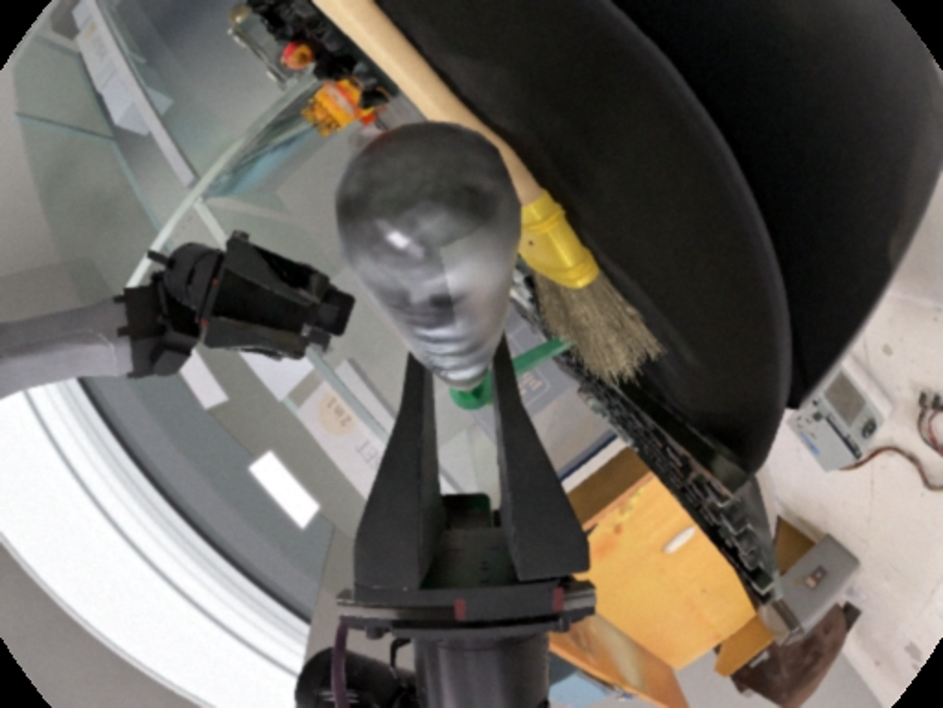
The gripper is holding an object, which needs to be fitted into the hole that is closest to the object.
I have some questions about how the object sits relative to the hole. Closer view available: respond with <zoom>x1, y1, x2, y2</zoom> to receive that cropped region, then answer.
<zoom>380, 300, 570, 490</zoom>
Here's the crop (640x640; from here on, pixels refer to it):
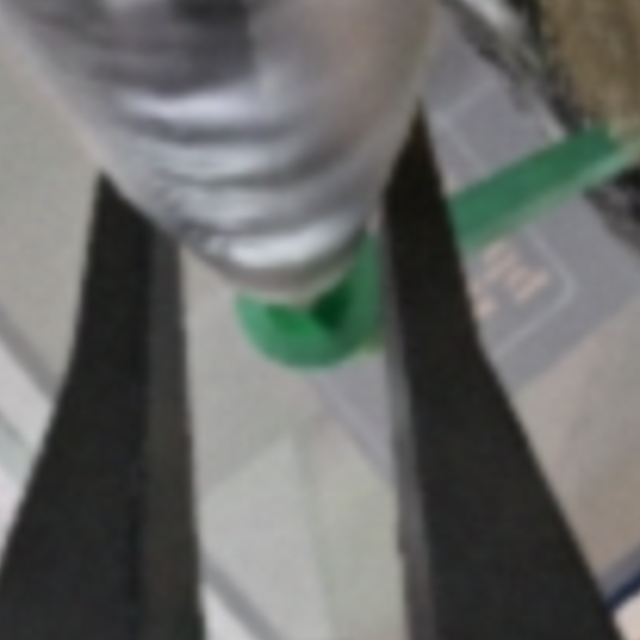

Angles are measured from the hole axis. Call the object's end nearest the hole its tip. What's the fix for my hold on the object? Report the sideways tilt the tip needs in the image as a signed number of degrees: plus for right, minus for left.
10.6°

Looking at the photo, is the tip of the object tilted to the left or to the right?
To the left.

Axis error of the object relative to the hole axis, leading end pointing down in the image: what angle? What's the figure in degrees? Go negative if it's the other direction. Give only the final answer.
9.0

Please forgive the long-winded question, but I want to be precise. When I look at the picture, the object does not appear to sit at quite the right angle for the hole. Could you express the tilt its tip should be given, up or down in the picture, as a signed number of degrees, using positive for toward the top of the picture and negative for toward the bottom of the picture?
+9.0°
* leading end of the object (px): (300, 296)
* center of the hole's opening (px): (307, 295)
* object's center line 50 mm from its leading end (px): (283, 223)
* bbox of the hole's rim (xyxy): [264, 250, 350, 340]
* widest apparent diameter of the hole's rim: 90 px
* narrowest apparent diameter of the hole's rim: 86 px
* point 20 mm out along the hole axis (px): (274, 295)
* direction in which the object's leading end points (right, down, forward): [0.03, 0.25, 0.97]
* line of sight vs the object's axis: 9.2 degrees

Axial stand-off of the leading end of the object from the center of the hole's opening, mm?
Can't tell exactly from nearly end-on: about 0 to 12 mm. A look from the side would help.
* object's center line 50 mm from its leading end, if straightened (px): (196, 296)
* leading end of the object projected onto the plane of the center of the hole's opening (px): (307, 296)
